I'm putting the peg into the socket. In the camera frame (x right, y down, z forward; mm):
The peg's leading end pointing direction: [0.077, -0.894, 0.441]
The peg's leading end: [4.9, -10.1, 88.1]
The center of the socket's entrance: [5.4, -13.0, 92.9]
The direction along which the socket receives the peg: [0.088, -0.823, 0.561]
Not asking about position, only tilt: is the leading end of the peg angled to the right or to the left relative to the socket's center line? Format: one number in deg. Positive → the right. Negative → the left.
-1
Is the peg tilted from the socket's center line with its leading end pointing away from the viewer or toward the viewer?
toward
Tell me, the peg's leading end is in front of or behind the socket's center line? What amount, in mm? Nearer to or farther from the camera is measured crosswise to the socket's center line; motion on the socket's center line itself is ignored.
2 mm in front
